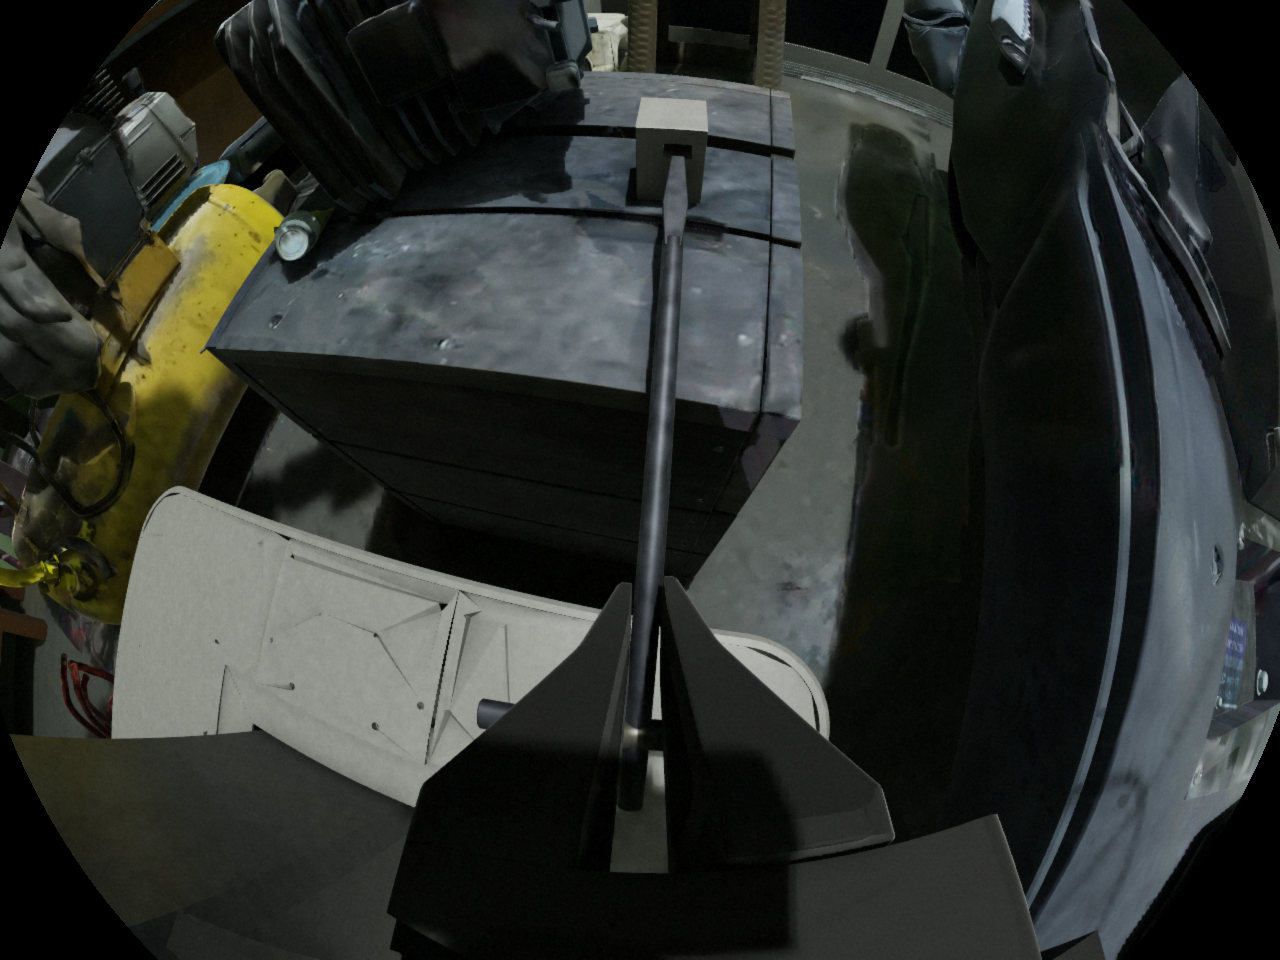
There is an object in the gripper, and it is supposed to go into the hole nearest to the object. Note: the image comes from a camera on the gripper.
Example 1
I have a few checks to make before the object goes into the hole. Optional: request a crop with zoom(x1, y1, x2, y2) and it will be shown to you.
zoom(620, 100, 720, 200)
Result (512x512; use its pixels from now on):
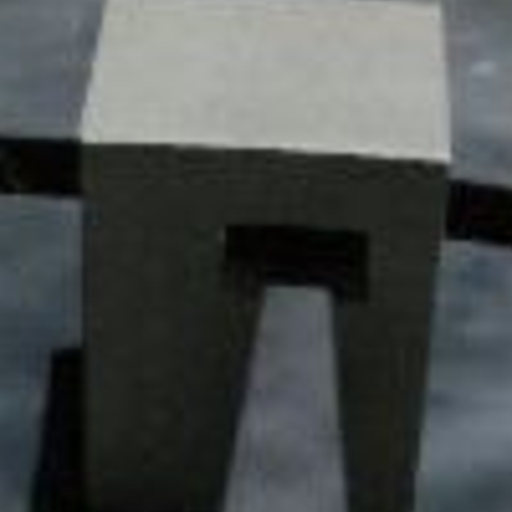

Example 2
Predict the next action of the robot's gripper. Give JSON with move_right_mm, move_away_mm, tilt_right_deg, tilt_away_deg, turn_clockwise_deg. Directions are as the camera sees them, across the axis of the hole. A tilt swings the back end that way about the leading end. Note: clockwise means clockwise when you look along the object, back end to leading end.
{"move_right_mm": -0.1, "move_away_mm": 2.2, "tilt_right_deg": 0, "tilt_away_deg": -7, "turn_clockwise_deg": -1}

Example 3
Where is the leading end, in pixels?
(296,289)

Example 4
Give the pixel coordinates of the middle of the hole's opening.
(296,263)

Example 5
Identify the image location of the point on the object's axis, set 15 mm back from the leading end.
(290,407)

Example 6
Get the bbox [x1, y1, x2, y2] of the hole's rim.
[218, 222, 376, 305]

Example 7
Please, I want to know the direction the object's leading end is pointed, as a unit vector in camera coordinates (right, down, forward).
[0.08, -0.97, 0.23]

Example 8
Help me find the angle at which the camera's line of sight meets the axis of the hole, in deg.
29°

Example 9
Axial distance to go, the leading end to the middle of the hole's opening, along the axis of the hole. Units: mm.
8.2 mm

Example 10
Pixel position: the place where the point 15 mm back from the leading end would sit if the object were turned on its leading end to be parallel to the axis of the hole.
(292,387)

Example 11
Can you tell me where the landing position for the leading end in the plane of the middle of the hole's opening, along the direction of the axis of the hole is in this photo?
(298,241)
